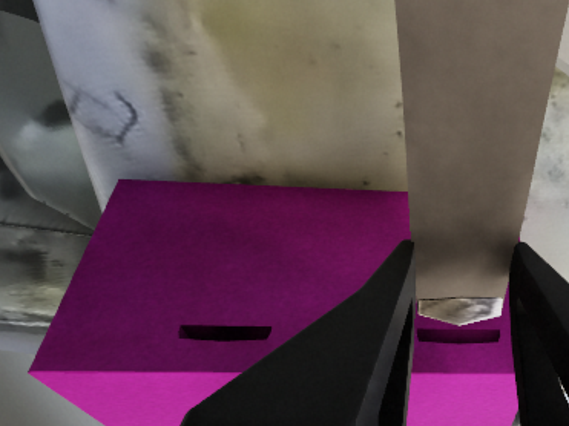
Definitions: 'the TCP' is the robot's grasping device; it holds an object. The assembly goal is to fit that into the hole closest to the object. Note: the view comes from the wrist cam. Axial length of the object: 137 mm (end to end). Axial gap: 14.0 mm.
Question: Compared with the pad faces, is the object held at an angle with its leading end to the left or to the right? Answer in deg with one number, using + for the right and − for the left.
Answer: 0

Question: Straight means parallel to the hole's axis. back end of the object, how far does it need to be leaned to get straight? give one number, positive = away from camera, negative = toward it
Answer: +3°

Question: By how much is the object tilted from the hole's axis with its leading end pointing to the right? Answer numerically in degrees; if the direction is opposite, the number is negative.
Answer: 1

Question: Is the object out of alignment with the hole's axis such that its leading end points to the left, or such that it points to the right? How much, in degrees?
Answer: Right, 1 degree
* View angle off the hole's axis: 28 degrees

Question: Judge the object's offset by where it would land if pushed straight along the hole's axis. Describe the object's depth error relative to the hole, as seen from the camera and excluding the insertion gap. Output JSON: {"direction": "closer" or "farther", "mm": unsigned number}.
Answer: {"direction": "closer", "mm": 2.7}

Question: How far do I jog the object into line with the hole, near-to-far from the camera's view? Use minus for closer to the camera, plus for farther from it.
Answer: +2.7 mm
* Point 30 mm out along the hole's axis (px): [464, 286]
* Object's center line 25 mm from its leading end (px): [462, 280]
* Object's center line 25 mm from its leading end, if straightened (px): [464, 276]
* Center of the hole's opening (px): [458, 336]
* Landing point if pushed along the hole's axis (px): [456, 343]
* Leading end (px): [459, 322]

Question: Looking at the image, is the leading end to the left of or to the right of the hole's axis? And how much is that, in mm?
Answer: Left, 0.3 mm
